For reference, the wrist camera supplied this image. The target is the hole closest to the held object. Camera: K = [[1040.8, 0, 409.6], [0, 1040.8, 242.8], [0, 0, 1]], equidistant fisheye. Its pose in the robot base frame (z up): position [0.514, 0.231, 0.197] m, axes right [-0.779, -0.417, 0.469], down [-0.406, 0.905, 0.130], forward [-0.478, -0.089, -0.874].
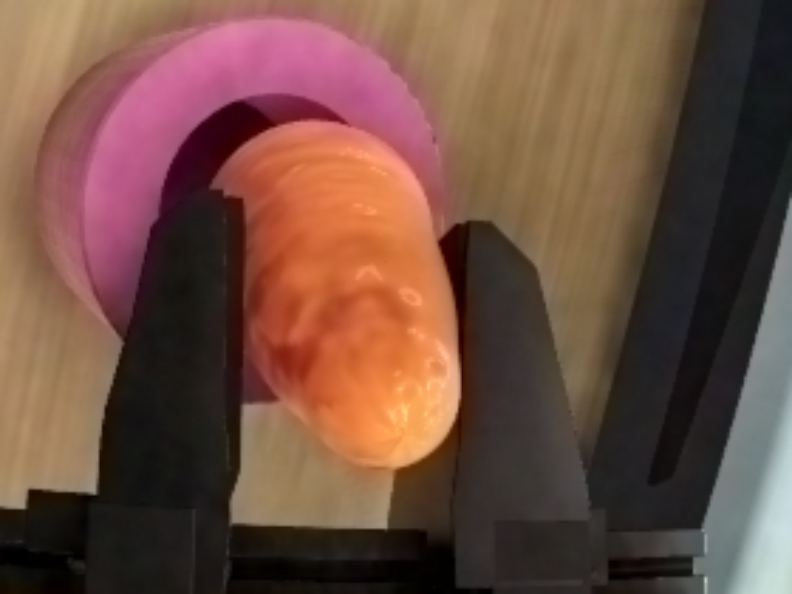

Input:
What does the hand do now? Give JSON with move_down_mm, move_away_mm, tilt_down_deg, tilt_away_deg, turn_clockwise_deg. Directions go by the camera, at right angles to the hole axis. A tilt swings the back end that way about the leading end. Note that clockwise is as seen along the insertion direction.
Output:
{"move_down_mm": 0.1, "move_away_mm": -3.0, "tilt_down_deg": -17, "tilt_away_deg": 8, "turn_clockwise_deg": 0}

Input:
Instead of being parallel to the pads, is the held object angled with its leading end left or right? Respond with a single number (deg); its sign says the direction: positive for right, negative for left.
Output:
-1.3

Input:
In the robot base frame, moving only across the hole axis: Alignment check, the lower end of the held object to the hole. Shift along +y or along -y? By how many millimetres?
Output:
+y, 1 mm

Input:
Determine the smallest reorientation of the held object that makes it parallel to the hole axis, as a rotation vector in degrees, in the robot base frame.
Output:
[18, -5, 0]

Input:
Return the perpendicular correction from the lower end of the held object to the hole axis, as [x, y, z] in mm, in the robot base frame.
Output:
[2.9, 0.6, 0.0]

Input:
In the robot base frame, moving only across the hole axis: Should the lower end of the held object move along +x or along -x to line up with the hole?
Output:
+x

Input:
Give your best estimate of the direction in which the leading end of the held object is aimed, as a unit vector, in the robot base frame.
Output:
[-0.09, -0.31, -0.95]

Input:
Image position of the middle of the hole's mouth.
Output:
(274, 213)

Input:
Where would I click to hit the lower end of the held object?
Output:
(307, 222)

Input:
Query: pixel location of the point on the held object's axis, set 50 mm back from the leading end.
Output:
(383, 392)

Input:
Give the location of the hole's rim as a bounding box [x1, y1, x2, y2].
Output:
[159, 93, 382, 330]

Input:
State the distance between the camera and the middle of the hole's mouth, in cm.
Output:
15.6 cm

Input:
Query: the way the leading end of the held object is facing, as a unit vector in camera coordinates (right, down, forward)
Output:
[-0.24, -0.37, 0.90]

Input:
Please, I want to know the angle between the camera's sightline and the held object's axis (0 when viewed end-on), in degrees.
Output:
22.5°

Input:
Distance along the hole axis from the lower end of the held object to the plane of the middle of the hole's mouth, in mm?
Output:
6 mm

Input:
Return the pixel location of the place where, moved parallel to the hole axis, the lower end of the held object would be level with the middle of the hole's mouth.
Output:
(292, 218)

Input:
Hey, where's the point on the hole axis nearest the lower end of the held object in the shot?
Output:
(289, 217)

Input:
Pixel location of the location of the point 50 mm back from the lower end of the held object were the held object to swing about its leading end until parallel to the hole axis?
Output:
(492, 276)
